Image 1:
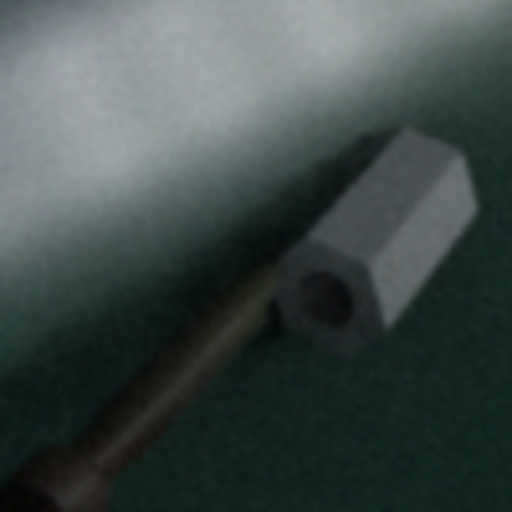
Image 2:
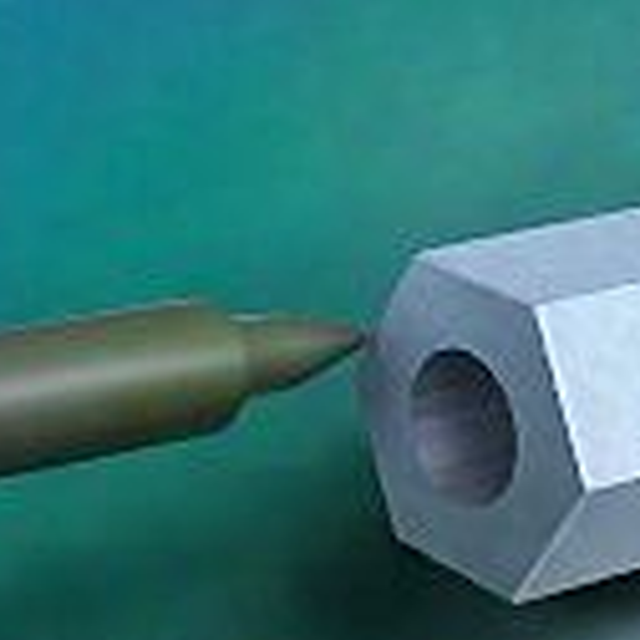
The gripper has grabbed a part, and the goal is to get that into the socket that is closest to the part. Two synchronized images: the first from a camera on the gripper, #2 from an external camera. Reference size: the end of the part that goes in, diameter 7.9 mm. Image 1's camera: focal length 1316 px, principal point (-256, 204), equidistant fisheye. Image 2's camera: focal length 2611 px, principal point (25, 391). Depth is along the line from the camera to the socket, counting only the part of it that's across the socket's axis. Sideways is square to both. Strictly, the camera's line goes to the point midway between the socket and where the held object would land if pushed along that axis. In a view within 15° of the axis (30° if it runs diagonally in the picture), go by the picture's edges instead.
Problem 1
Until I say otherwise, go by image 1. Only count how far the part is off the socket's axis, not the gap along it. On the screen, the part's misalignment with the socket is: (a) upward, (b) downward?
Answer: (a) upward
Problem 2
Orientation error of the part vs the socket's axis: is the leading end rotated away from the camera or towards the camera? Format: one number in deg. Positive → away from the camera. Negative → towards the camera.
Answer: 3
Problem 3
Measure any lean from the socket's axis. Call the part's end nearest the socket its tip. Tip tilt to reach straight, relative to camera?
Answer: 3° toward the camera.
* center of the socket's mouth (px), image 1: (326, 298)
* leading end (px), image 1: (280, 263)
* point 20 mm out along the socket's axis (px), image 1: (260, 372)
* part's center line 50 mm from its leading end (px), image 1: (97, 455)
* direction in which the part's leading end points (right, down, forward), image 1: [0.71, -0.44, 0.56]
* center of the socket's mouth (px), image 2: (462, 428)
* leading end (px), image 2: (361, 336)
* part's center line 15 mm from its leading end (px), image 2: (158, 374)
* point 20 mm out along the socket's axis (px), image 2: (177, 498)
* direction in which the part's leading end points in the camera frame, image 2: [0.83, -0.15, 0.53]
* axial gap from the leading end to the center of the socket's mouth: 1.4 mm
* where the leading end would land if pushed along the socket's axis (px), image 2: (380, 332)
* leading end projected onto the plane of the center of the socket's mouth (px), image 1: (285, 258)
